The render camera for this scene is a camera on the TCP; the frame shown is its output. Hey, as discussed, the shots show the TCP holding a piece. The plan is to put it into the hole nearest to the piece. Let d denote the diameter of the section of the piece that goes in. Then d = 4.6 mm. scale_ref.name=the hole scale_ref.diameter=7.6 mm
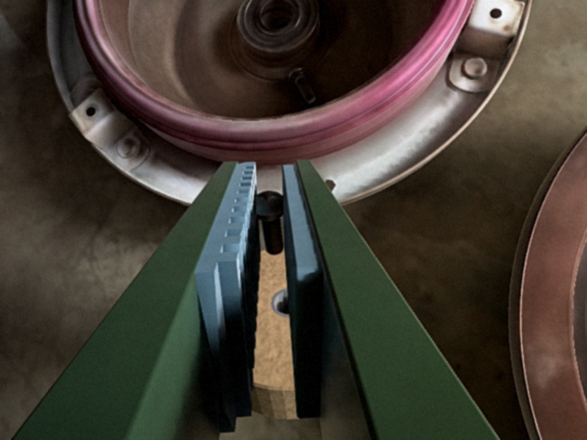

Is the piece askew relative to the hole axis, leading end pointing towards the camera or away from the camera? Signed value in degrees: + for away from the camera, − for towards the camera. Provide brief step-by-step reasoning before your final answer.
If it were straight, the piece would be seen about 49° from end-on
It's seen about 48° from end-on
Its tail end leans 49 - 48 = 1° towards the camera, so its leading end points away from the camera
So: 1
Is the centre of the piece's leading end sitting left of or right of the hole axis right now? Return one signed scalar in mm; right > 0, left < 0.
-2.0
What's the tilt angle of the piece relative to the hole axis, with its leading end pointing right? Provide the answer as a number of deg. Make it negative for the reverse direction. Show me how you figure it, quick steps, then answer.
Leading end at (275, 249)
10 mm back along its center line: (270, 217)
If it were straight, that would be at (270, 217)
The difference has a component of 0.5 px left
At about 4.28 px/mm, that's 0.5 / 4.28 = 0.1 mm
Its tail end leans asin(0.1 / 10) = 1° that way, so its leading end points right
So: 1
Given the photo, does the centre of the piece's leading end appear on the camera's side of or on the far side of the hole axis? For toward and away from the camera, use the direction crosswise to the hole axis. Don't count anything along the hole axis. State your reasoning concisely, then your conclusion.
Leading end at (275, 249), hole at (289, 301)
Gap along the axis ≈ 11.0 mm
Pushed straight in, it lands at (279, 279)
Its miss has a component of 23.1 px away from the camera
Scale that way ≈ 2.9 px/mm
Offset = 23.1 / 2.9 = 8.0 mm
So: Far side
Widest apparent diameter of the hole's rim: 31 px
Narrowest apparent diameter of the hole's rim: 24 px
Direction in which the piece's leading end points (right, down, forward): [0.08, 0.80, 0.60]
